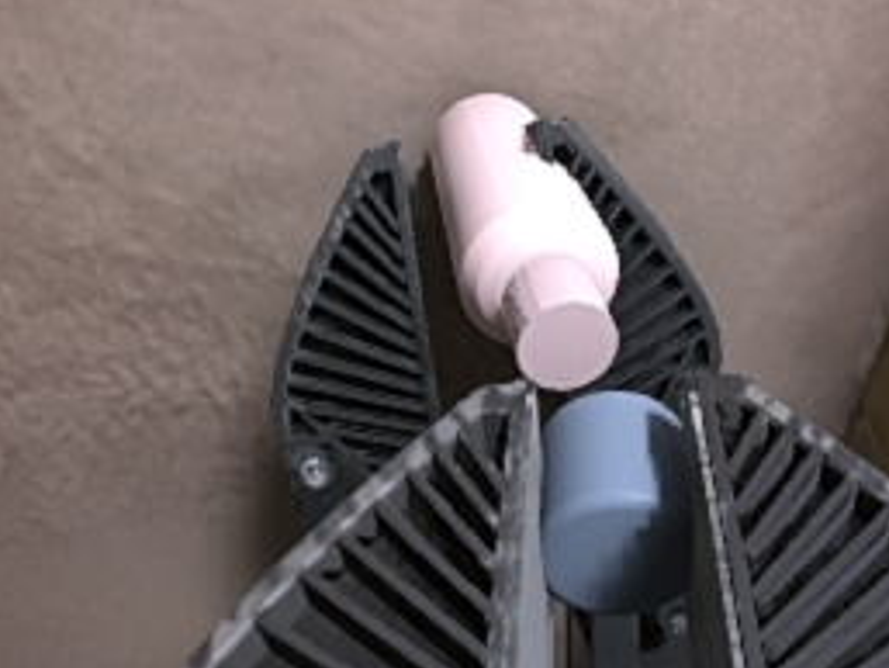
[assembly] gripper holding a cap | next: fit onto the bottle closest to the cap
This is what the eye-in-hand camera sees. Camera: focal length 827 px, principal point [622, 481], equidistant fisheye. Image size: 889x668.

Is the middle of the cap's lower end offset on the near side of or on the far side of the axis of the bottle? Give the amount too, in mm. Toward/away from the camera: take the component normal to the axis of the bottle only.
Far side, 2.0 mm
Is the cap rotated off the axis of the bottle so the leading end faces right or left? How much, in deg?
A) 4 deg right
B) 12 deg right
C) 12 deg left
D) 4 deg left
B
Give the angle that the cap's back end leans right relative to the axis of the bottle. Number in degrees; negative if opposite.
-12
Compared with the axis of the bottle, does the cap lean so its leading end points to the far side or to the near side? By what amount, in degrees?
Far side, 5 deg
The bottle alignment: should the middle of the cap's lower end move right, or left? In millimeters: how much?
Left, 0.4 mm
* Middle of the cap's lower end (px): [613, 450]
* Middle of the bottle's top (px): [568, 347]
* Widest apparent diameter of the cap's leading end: 155 px
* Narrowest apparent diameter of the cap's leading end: 120 px
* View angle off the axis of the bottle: 35 deg
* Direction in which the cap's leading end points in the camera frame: [-0.04, -0.66, 0.75]
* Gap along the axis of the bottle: 16.2 mm
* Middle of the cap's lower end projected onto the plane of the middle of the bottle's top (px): [576, 359]
